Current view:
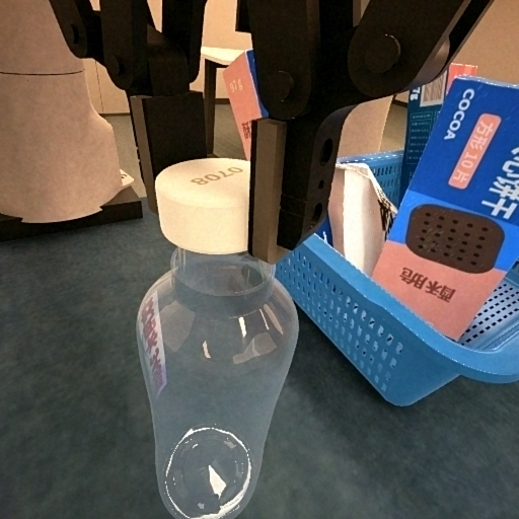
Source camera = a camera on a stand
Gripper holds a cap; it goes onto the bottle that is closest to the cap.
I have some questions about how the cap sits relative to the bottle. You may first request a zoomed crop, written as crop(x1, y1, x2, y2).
crop(130, 130, 330, 330)
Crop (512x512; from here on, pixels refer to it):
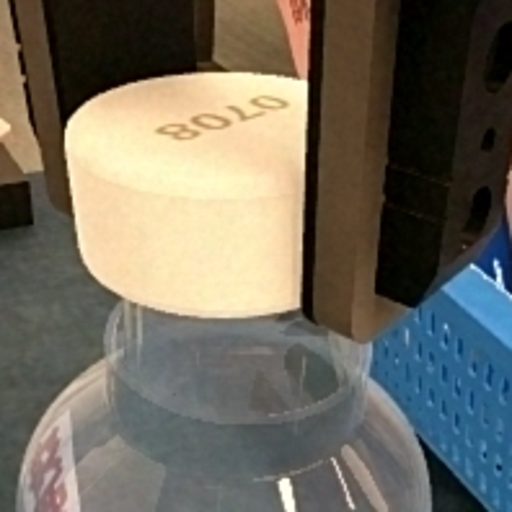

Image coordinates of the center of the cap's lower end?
[230, 244]

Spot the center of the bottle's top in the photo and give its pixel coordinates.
[245, 283]

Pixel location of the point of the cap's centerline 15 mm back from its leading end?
[226, 129]

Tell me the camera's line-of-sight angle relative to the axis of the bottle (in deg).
56.7°

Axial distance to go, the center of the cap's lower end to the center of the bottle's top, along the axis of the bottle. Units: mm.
2.7 mm

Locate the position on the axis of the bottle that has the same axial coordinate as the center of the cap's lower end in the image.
[246, 265]

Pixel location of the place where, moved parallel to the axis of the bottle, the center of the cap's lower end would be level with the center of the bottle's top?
[229, 262]

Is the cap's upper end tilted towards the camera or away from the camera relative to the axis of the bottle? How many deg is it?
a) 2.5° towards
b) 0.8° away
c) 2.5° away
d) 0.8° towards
c

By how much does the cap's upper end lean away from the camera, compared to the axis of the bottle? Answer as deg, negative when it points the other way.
2.5

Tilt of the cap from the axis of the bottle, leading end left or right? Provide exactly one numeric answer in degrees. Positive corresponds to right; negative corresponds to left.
4.6

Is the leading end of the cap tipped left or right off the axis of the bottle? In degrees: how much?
Right, 4.6°

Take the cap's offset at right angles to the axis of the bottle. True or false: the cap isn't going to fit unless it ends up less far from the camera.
True

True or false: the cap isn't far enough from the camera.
False
